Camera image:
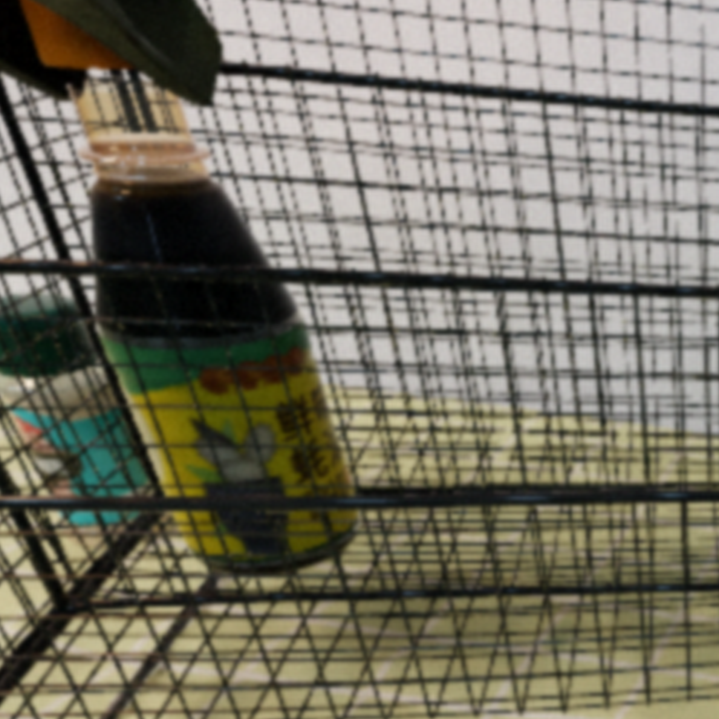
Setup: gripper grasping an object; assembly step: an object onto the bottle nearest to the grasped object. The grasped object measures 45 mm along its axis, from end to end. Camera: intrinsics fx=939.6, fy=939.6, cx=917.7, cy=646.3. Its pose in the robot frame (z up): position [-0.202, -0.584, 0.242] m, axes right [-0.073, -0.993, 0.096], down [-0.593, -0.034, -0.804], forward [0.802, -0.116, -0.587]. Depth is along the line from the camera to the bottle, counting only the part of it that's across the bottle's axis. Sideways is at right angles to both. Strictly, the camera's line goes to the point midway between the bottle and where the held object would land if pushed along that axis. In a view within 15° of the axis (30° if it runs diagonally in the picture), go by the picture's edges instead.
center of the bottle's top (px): (142, 140)
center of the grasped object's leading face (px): (114, 64)
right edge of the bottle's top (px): (195, 140)
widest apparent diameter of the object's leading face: 140 px
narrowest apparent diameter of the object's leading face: 9 px
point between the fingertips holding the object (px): (141, 69)
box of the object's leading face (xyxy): [42, 59, 182, 69]
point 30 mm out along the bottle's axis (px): (99, 18)
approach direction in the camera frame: [-0.10, 0.80, 0.59]
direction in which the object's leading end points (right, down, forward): [-0.05, 0.82, 0.57]
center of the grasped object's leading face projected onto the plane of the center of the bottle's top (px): (142, 144)
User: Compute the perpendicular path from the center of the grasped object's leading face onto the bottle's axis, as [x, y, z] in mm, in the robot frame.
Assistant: [4.9, 2.8, 0.0]
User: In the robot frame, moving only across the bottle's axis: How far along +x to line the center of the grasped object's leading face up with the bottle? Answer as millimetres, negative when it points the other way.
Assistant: 5
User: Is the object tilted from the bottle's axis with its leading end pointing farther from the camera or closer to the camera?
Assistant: closer
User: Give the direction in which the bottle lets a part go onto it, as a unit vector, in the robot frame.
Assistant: [0.00, 0.00, -1.00]
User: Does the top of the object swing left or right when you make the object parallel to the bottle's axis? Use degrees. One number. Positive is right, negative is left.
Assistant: 1.4
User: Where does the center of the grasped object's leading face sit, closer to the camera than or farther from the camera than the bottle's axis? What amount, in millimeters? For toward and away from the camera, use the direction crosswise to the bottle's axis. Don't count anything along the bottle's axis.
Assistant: Hard to tell from this view: somewhere between 17 mm closer and 1 mm farther. I'd look again from closer, or from another side.
